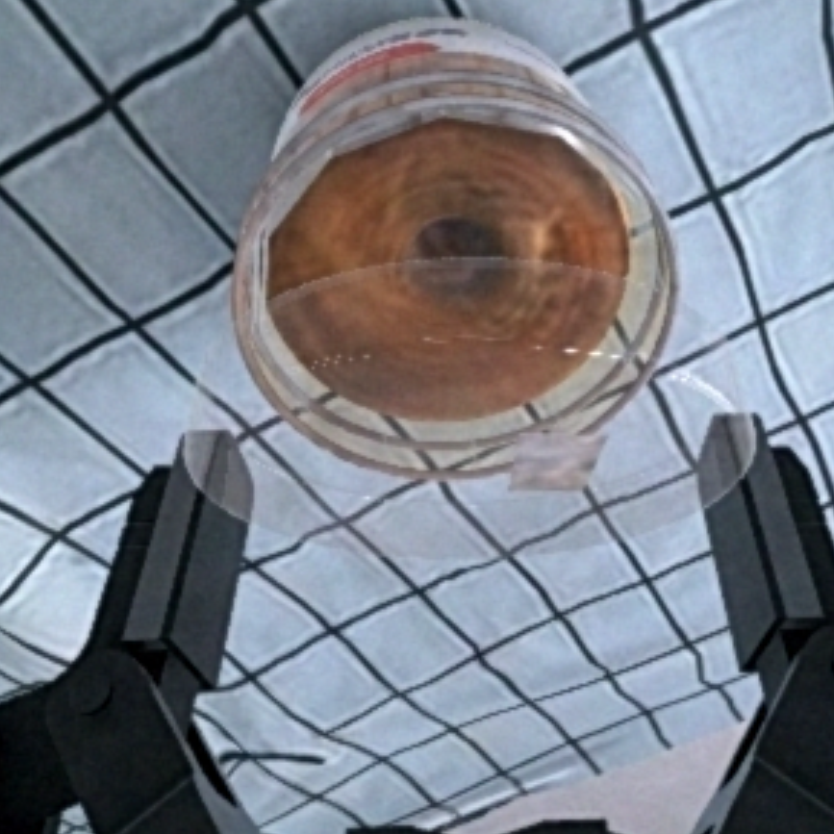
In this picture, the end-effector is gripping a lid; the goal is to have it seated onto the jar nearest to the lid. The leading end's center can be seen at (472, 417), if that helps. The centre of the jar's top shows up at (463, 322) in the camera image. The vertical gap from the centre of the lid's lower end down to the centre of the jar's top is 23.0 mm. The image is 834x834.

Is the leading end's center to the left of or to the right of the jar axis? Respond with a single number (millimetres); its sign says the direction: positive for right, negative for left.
-1.2

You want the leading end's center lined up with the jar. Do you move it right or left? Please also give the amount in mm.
right, 1.2 mm

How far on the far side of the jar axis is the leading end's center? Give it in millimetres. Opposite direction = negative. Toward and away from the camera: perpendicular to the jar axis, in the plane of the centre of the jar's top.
3.5

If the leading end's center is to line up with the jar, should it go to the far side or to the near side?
near side

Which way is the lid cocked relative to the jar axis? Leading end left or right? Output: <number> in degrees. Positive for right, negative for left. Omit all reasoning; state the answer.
7

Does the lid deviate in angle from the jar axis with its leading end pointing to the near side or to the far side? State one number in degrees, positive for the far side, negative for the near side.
-23

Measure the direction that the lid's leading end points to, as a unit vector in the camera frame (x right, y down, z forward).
[-0.03, -0.86, 0.51]

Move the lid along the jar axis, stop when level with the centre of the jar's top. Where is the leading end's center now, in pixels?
(460, 338)

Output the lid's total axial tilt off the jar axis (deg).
24°
